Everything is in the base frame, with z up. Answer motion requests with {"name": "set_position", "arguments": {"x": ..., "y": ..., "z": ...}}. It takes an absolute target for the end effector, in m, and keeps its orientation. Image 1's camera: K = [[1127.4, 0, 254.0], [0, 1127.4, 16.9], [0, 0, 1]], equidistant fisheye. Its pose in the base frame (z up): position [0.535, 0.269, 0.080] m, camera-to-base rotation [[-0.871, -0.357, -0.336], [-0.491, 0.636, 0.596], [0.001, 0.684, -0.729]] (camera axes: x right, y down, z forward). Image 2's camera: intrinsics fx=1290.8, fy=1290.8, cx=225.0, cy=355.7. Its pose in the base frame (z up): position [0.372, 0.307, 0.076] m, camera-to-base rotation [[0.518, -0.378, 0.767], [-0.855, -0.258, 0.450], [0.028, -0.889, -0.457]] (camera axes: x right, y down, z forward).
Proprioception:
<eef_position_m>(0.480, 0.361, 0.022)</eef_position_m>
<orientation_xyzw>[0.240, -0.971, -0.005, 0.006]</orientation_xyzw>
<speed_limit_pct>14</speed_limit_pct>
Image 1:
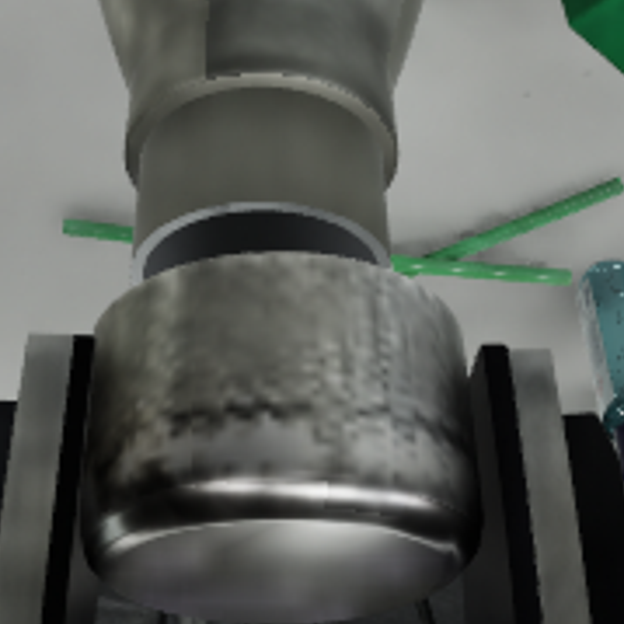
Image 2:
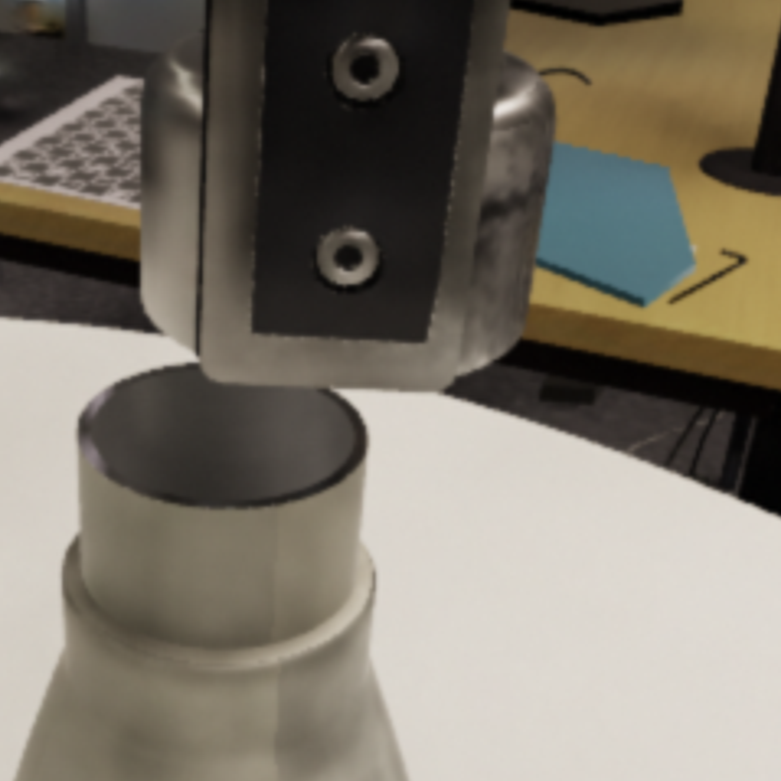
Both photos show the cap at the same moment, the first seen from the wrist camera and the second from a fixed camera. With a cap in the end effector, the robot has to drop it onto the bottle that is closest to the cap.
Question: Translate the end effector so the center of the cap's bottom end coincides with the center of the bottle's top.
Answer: {"name": "set_position", "arguments": {"x": 0.476, "y": 0.371, "z": 0.007}}
